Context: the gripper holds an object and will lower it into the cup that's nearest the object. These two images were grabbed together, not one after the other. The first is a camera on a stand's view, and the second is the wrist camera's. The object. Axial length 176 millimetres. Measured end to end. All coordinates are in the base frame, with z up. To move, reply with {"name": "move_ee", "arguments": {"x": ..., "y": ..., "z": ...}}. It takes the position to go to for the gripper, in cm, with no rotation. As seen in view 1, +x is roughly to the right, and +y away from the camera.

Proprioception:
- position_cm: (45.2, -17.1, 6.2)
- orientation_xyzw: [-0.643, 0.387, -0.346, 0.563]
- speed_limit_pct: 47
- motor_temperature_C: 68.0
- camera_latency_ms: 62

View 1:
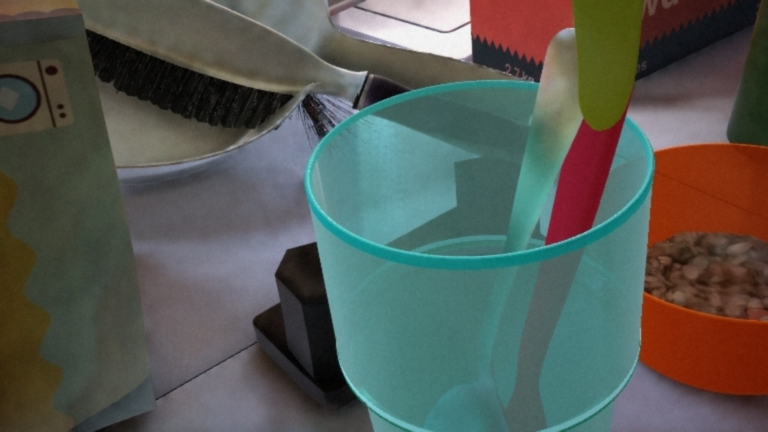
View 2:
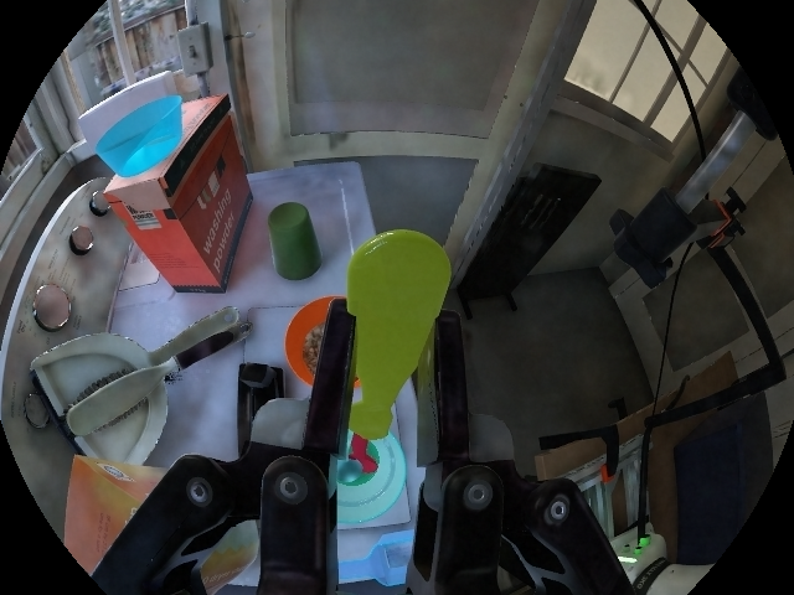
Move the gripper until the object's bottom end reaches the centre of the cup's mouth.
{"name": "move_ee", "arguments": {"x": 42.3, "y": -16.8, "z": 5.6}}
